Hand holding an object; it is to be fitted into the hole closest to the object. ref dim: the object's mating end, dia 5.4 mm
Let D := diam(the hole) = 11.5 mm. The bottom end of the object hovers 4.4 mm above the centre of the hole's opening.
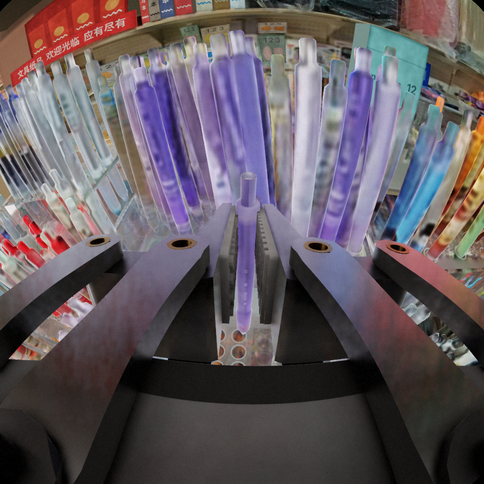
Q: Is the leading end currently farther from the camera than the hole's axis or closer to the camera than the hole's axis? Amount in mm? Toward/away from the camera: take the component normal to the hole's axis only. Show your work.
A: Leading end at (243, 334), hole at (239, 335)
Gap along the axis ≈ 4.4 mm
Pushed straight in, it lands at (243, 335)
Its miss has a component of 0.8 px closer to the camera
Scale that way ≈ 1.07 px/mm
Offset = 0.8 / 1.07 = 0.7 mm
So: closer, 0.7 mm
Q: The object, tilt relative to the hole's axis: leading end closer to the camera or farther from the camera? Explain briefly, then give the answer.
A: If it were straight, the object would be seen about 16° from end-on
It's seen about 23° from end-on
Its upper end leans 23 - 16 = 7° farther from the camera, so its leading end points closer to the camera
So: closer
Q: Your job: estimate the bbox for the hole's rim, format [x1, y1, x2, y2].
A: [232, 329, 245, 341]
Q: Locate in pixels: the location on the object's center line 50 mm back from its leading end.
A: (244, 306)
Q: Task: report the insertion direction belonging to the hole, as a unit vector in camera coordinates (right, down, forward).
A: [0.05, 0.62, 0.78]
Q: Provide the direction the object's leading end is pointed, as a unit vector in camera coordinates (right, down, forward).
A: [-0.01, 0.71, 0.70]
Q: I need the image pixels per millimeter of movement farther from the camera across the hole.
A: 1.1
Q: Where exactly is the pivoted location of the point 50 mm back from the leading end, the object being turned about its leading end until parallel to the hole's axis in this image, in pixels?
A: (239, 314)
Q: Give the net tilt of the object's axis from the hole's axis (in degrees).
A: 8°
